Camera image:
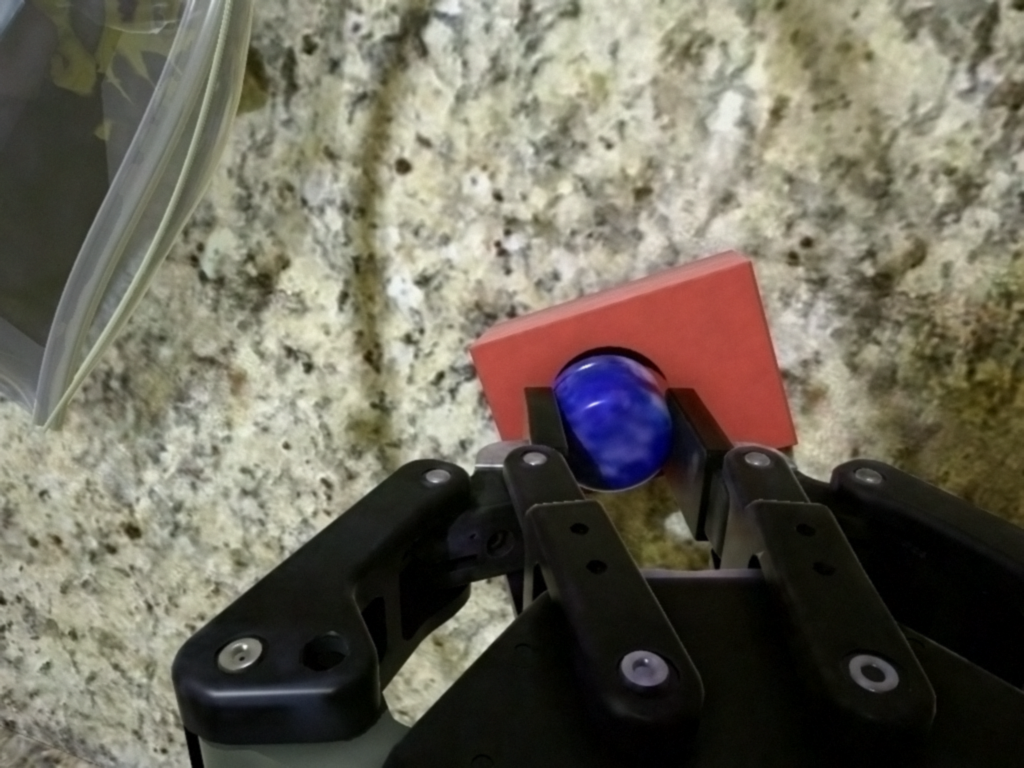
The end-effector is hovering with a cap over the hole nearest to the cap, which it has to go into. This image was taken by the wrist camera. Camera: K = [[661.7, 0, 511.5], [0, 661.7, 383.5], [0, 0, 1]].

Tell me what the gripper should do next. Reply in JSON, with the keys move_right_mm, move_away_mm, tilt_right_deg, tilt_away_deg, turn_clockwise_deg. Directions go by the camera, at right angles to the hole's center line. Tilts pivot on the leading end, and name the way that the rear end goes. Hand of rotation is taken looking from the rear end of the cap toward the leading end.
{"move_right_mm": 1.9, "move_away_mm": 3.0, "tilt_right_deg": -12, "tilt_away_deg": -14, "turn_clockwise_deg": 0}
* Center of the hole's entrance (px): (610, 406)
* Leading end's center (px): (603, 406)
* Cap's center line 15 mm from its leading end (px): (611, 439)
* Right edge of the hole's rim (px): (672, 413)
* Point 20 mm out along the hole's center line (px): (607, 430)
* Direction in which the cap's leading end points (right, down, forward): [-0.02, -0.51, 0.86]
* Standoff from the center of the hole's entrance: 9.9 mm
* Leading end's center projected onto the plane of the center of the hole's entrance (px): (604, 395)
